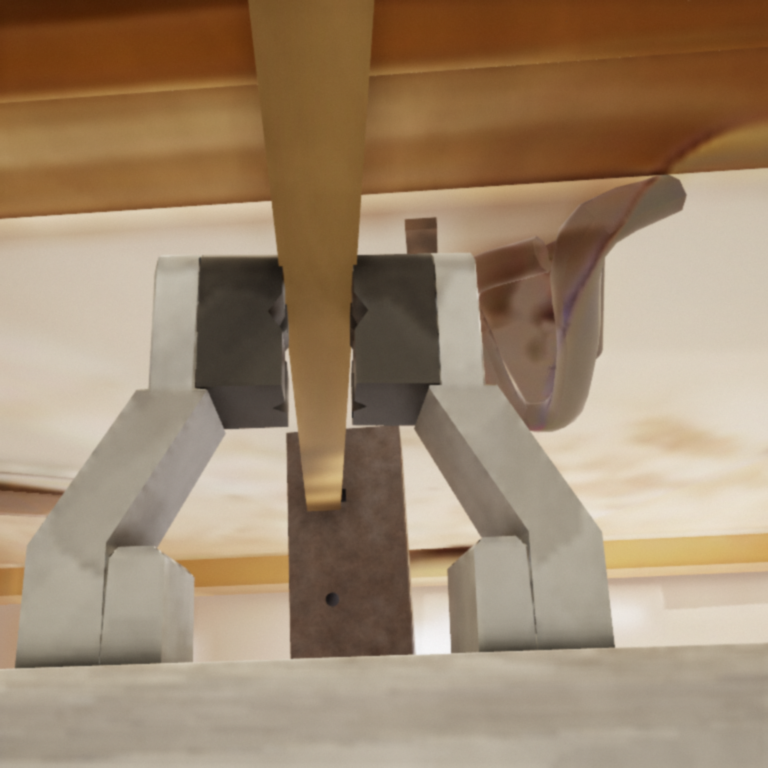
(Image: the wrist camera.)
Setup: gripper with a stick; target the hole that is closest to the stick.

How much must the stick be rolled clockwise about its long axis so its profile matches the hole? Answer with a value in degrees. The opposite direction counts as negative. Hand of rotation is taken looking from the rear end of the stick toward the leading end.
0
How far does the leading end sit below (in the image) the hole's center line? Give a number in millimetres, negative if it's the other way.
4.4
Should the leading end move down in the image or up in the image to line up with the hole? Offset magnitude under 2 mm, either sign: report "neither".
Up
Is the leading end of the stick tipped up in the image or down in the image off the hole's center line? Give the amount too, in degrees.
Up, 1°
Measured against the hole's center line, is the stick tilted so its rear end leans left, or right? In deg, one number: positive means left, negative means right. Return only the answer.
-6
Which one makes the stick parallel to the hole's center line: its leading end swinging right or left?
Right
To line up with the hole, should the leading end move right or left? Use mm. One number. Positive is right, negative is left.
0.4
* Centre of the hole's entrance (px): (328, 496)
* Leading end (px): (323, 505)
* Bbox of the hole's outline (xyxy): [311, 488, 346, 503]
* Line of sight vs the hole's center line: 14°
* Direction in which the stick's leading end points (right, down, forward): [-0.06, 0.33, 0.94]
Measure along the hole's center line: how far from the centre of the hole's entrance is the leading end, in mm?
Can't tell exactly when looking along the axis: roughly 0 to 18 mm. A side view would help.
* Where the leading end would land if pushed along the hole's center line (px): (327, 511)
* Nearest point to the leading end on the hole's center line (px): (325, 489)
